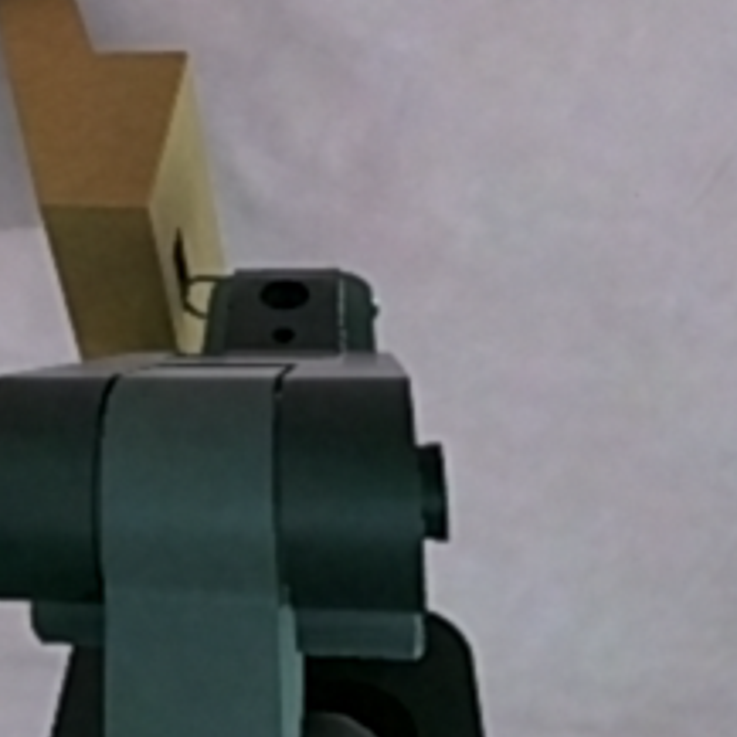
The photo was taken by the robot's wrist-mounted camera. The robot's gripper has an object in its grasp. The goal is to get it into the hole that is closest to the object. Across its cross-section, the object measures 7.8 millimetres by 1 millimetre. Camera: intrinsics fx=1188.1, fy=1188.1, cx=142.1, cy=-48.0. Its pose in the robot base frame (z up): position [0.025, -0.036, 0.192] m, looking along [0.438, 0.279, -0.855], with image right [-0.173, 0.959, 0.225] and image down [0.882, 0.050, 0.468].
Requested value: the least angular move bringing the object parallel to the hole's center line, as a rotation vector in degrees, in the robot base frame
[-1, 0, 0]
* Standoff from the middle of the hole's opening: 1.1 mm
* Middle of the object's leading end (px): (180, 296)
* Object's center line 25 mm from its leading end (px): (354, 305)

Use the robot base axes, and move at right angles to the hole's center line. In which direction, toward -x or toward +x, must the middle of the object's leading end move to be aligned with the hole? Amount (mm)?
+x, 0.7 mm
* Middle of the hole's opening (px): (181, 269)
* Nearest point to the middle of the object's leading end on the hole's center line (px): (189, 270)
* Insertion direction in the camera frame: [-0.97, 0.04, 0.24]

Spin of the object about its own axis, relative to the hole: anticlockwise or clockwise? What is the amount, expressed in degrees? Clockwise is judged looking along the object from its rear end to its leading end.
Hard to tell from this view: probably between 26° clockwise and 2° anticlockwise. A closer look or another angle would help.

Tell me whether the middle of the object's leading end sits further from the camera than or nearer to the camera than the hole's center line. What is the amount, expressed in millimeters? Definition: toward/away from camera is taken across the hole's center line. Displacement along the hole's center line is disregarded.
Can't tell exactly from this view: probably between 14.0 mm nearer and 3.0 mm nearer. I'd look again from closer, or from another side.
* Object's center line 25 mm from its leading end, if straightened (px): (354, 303)
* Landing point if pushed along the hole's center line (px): (172, 296)

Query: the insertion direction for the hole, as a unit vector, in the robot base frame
[0.31, -0.86, -0.41]
